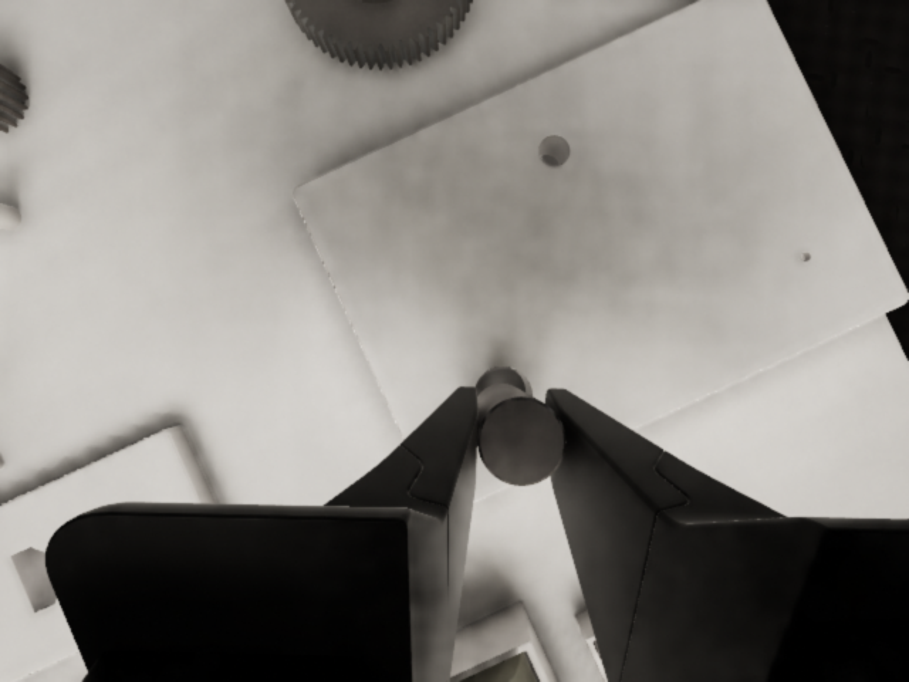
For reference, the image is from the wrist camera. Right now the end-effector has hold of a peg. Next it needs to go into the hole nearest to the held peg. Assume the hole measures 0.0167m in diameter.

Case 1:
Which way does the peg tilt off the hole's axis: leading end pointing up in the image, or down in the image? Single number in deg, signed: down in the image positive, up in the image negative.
1
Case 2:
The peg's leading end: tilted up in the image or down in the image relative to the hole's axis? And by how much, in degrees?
1 degree down
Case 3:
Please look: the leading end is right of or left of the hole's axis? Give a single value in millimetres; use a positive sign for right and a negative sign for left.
-0.6
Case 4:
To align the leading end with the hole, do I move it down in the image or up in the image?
up
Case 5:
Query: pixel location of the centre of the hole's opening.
[503, 395]
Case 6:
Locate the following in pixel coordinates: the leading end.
[501, 411]
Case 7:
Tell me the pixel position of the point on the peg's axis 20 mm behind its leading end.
[507, 421]
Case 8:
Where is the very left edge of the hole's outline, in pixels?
[473, 395]
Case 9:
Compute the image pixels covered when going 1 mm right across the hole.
3.5
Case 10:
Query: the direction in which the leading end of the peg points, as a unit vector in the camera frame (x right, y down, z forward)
[0.02, 0.04, 1.00]
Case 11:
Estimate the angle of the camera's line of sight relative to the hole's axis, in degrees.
7
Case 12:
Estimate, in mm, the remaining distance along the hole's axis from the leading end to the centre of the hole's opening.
Unclear from nearly end-on: roughly 0 to 6 mm. A side view would help.
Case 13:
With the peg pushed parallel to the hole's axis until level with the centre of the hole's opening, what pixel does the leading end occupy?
[501, 410]
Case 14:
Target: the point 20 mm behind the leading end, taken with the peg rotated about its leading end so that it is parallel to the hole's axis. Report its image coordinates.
[509, 422]
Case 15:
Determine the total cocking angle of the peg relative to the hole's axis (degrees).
1
